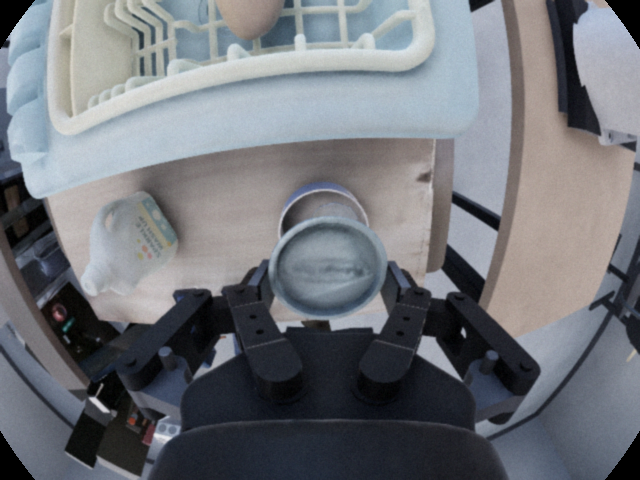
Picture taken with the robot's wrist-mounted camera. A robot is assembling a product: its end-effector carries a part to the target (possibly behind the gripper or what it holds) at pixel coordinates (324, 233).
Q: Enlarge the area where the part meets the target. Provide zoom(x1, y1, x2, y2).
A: zoom(260, 160, 450, 350)
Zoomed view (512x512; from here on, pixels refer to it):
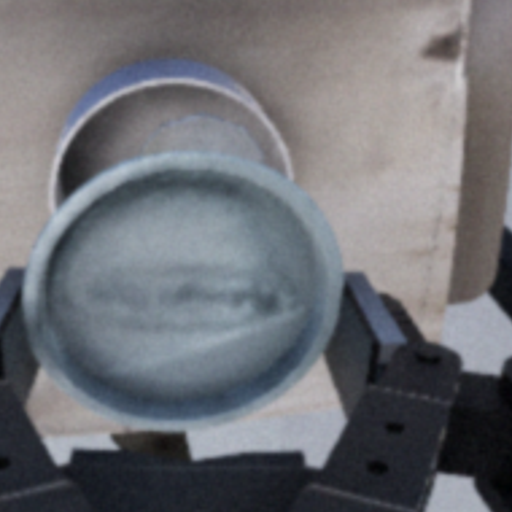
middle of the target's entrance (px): (173,198)
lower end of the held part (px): (182,288)
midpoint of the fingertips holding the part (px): (185,311)
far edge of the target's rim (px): (191,298)
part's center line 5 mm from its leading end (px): (184,300)
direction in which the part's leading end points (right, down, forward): [-0.08, -0.40, 0.91]
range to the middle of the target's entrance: 17.4 cm
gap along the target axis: 34.3 mm
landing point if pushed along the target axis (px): (170,219)
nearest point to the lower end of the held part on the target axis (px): (185,264)
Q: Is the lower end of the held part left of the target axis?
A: yes
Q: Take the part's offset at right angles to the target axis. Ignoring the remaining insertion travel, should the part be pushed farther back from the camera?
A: No.
